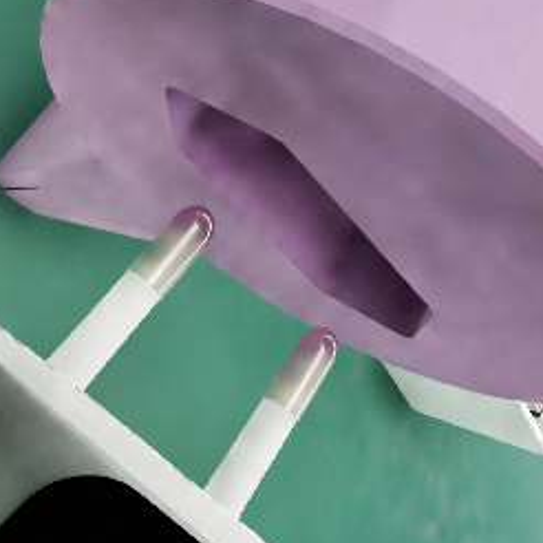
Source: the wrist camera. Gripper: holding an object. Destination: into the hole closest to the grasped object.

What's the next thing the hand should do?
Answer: Swing the object's tail end 4.6 degrees right, pivoting on its leading end. Move the object 1 mm right and 9 mm to the near side. Then guide it straight in.

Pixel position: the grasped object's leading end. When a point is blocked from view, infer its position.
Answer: [270, 273]

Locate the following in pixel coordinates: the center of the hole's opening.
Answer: [304, 229]

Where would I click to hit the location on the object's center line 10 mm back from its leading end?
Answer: [207, 358]

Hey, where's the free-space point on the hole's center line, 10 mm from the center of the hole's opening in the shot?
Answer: [244, 328]

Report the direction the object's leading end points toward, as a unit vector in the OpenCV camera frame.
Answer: [0.57, -0.71, 0.42]

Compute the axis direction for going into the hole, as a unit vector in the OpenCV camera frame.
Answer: [0.51, -0.76, 0.40]

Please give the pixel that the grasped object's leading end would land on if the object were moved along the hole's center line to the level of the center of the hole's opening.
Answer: [282, 252]

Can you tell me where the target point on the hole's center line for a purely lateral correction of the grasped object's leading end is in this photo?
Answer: [290, 251]

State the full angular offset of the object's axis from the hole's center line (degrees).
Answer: 4.9
